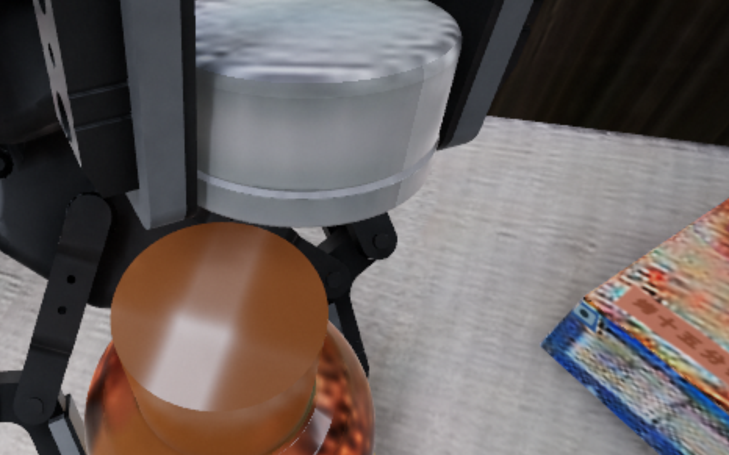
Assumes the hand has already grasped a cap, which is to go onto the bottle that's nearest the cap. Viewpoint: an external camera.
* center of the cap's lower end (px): [289, 150]
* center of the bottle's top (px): [216, 307]
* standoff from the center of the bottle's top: 12.4 mm
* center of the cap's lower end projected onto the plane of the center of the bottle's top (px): [286, 202]

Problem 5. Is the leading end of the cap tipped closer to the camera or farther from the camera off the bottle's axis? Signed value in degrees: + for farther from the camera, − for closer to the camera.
-15

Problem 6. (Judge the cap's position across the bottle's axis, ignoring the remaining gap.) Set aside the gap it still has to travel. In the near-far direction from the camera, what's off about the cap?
It's too far from the camera.

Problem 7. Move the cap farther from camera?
No

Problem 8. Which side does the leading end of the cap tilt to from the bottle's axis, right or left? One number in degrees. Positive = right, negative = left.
-3

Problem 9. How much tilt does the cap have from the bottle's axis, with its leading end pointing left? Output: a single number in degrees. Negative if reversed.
3
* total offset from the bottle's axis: 23.9 mm
